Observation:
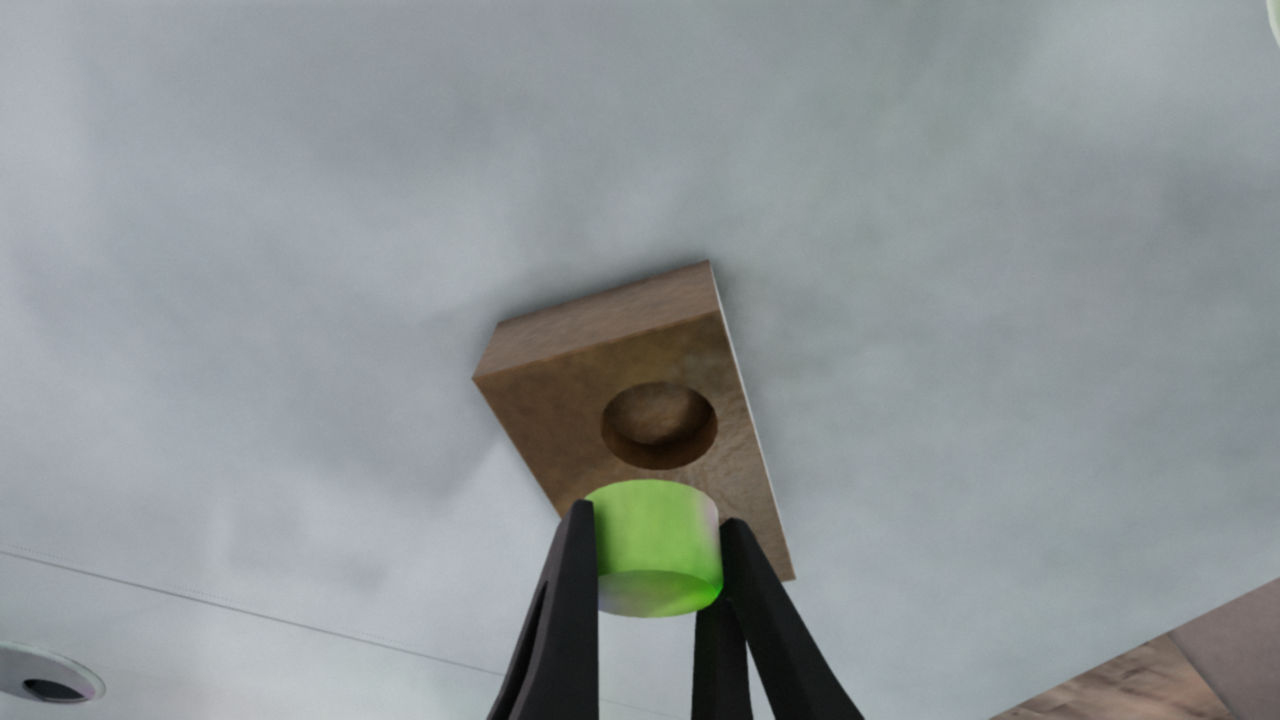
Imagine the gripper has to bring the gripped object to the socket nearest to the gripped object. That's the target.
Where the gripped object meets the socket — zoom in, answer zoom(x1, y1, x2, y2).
zoom(430, 260, 830, 660)
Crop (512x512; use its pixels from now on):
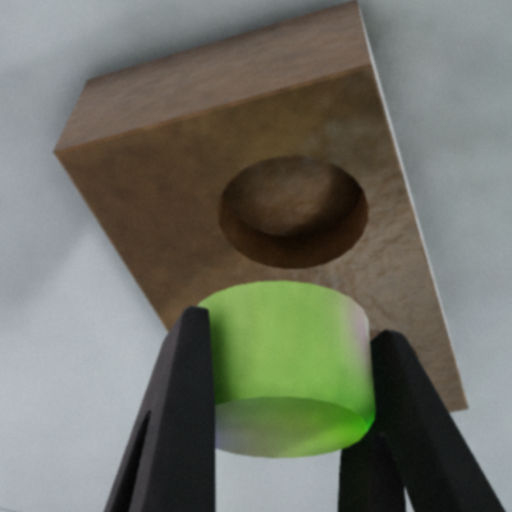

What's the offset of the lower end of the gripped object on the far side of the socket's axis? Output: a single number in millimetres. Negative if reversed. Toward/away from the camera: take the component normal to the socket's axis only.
0
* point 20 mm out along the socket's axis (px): [294, 290]
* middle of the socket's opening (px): [292, 215]
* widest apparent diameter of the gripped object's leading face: 179 px
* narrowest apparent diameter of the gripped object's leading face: 83 px
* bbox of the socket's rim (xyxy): [217, 155, 368, 269]
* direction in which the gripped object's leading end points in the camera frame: [0.01, -0.73, 0.68]
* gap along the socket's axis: 28 mm
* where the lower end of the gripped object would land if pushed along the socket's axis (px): [279, 215]
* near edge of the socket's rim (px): [293, 154]
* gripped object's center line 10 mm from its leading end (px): [278, 384]
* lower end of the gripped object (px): [278, 326]

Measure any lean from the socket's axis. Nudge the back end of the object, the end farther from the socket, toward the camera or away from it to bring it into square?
Toward the camera

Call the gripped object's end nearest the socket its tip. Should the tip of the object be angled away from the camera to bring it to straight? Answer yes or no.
yes
